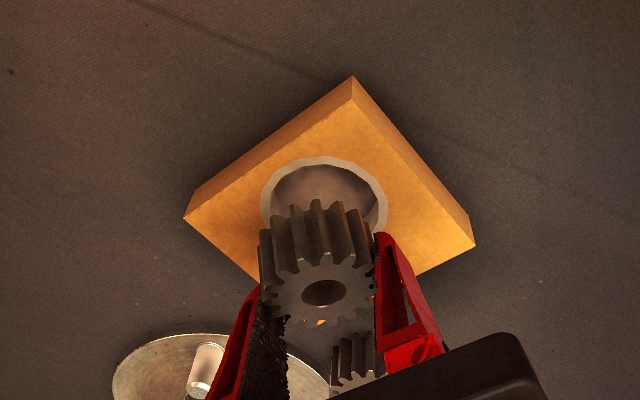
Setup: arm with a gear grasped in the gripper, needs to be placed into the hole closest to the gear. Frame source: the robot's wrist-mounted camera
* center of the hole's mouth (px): (323, 211)
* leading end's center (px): (313, 239)
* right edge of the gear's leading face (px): (368, 236)
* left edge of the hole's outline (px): (268, 204)
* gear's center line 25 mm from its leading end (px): (323, 293)
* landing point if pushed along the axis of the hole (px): (317, 211)
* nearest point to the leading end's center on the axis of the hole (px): (320, 238)
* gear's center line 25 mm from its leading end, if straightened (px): (307, 287)
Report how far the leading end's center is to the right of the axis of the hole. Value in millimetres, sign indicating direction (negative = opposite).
-2.5
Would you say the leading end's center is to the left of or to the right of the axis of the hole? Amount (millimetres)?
left, 2.5 mm
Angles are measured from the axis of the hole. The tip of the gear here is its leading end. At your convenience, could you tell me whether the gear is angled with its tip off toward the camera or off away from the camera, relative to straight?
Toward
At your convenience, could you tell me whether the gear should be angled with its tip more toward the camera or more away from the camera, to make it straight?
Away
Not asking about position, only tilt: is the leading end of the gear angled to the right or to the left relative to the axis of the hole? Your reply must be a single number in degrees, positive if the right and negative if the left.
-13.2
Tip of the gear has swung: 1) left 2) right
1
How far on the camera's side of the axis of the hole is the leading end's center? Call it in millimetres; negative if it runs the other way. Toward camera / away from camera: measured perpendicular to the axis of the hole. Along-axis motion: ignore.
-0.8
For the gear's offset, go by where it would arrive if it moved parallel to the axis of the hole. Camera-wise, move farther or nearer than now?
Nearer
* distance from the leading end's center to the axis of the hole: 2.6 mm
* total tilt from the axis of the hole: 14.8°
